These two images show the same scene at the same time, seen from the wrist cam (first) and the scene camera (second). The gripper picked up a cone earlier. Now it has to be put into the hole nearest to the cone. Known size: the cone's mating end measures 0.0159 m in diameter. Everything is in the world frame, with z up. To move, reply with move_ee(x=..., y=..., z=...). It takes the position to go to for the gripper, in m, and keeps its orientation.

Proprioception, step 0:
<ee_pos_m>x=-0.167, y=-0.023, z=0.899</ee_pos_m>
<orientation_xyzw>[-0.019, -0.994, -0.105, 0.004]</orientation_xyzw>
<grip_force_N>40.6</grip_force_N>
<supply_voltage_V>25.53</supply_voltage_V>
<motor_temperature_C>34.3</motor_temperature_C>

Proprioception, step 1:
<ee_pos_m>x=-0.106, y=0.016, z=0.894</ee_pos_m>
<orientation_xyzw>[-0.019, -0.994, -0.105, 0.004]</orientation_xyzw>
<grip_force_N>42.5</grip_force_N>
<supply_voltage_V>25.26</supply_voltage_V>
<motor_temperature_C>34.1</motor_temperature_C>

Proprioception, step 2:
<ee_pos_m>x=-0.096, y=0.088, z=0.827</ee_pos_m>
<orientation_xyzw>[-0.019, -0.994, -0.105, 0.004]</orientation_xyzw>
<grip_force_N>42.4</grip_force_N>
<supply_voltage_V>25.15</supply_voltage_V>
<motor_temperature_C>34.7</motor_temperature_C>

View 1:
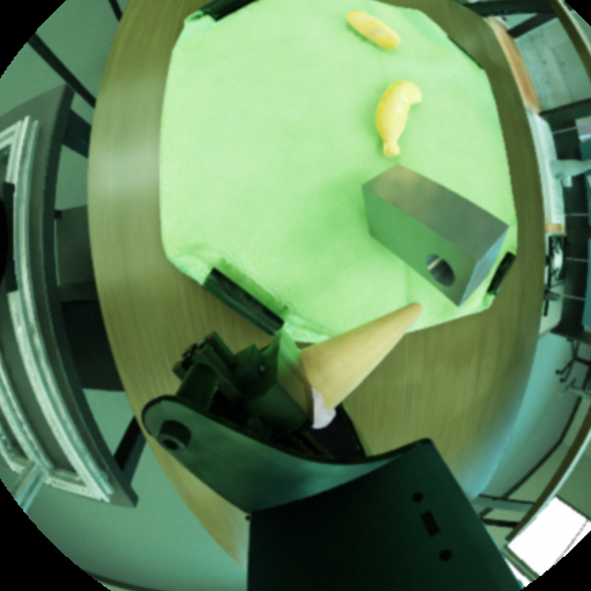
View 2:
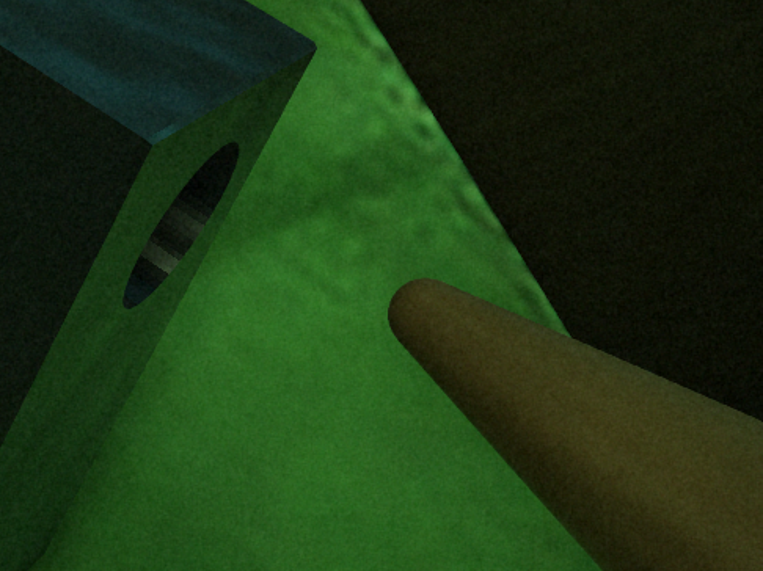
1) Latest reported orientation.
[-0.019, -0.994, -0.105, 0.004]
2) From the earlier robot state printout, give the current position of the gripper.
x=-0.096, y=0.088, z=0.827
